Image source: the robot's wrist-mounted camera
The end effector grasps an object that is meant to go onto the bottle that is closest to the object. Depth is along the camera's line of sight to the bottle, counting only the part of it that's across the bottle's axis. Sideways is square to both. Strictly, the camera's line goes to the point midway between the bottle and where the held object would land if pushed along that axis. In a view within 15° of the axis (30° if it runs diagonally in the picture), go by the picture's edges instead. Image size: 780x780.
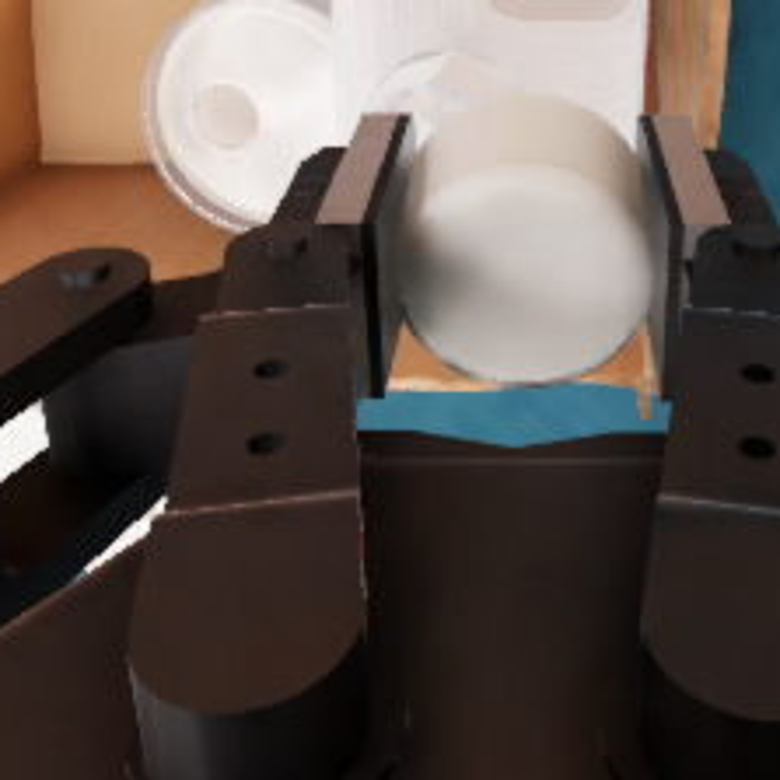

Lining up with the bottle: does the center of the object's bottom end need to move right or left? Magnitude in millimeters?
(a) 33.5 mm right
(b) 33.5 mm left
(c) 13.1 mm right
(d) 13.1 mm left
d

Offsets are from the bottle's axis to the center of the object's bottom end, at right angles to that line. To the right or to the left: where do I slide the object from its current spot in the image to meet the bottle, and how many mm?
To the left, 13.1 mm

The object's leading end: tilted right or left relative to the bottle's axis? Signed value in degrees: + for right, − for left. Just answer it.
-8.7

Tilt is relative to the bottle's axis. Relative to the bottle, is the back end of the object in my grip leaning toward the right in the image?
Yes

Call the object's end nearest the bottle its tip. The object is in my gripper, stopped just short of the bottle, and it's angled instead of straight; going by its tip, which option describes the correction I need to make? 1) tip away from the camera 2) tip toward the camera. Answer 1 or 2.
1
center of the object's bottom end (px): (525, 200)
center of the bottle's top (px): (434, 171)
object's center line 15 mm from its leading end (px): (523, 261)
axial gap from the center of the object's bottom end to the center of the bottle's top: 4.2 mm
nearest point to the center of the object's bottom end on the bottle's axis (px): (428, 181)
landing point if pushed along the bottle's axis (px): (529, 190)
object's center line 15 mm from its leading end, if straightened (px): (511, 243)
